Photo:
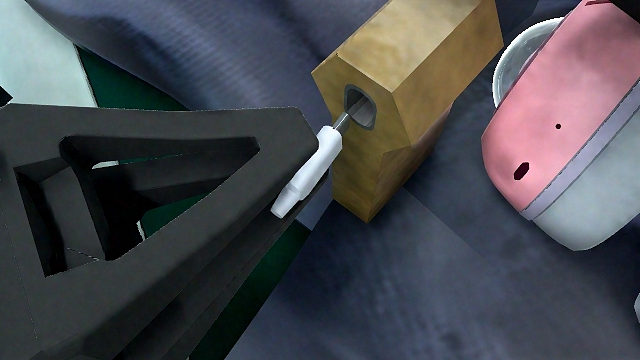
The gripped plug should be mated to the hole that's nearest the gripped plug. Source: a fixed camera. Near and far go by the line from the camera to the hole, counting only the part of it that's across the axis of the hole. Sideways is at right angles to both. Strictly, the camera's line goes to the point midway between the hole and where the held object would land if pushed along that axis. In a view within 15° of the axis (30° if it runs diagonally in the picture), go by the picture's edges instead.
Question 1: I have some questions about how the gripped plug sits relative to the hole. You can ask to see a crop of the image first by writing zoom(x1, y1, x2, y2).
zoom(230, 60, 420, 250)
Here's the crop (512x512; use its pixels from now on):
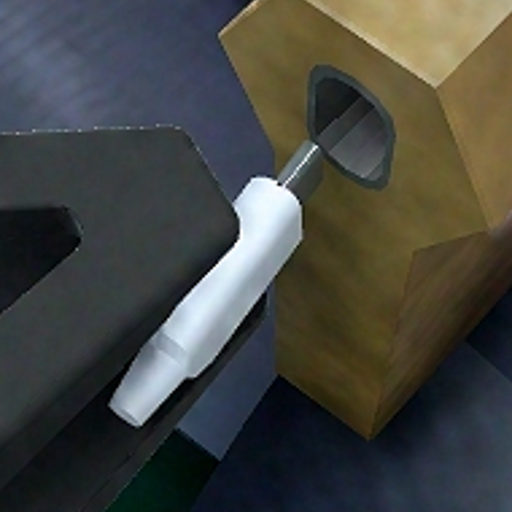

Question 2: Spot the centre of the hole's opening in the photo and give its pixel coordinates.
(349, 129)

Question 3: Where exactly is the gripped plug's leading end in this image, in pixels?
(313, 161)

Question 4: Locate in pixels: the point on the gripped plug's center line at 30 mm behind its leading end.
(150, 379)

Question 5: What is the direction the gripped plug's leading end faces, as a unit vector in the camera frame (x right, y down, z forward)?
[0.57, -0.77, 0.29]

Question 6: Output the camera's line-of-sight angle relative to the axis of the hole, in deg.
63°

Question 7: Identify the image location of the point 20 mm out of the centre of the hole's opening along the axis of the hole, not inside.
(222, 256)

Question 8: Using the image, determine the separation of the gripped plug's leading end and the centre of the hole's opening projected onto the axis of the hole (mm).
2.9 mm

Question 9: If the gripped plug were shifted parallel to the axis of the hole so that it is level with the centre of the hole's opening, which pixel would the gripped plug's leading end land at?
(330, 144)

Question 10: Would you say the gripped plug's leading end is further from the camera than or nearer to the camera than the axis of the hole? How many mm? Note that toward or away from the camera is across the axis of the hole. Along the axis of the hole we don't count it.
further, 5.7 mm

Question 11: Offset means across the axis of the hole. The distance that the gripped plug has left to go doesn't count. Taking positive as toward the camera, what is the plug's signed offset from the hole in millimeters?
-5.7 mm

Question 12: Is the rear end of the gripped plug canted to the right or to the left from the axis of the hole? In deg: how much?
right, 8°

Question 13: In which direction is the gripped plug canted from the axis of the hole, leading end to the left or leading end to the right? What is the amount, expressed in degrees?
left, 8°

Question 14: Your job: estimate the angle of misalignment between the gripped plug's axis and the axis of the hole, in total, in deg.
8°
